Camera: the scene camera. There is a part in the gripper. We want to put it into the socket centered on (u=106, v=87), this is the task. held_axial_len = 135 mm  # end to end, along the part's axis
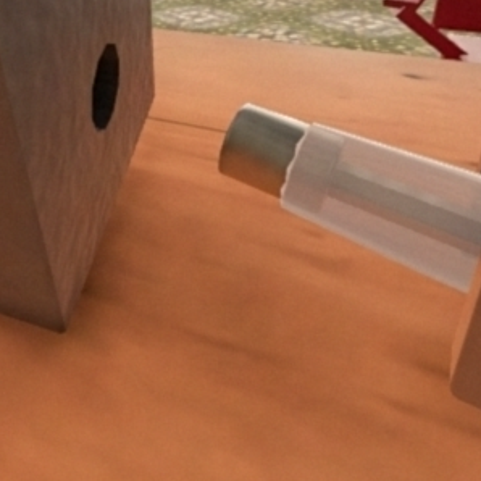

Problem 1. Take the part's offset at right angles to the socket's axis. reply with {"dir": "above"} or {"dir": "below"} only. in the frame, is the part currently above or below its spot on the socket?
{"dir": "below"}

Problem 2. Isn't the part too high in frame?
No

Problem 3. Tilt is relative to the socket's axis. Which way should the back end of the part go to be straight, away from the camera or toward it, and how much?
Away from the camera, 9 degrees.

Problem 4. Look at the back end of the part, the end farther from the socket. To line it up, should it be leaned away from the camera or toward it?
Away

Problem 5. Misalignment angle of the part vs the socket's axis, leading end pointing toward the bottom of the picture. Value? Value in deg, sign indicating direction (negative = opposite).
-12

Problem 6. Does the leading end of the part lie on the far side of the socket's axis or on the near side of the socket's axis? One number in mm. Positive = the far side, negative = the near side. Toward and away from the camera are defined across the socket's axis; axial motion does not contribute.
-9.1

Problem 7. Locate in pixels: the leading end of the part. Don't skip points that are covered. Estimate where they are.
[232, 138]

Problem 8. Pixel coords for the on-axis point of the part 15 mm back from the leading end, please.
[374, 194]

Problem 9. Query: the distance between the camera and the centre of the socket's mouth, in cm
8.1 cm

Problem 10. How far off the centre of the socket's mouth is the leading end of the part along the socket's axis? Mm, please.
18.5 mm

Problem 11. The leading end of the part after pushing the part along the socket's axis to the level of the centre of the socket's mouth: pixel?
[81, 113]

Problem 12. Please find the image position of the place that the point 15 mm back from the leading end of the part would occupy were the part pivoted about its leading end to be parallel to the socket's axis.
[380, 163]

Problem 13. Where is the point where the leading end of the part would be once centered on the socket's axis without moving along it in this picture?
[241, 106]
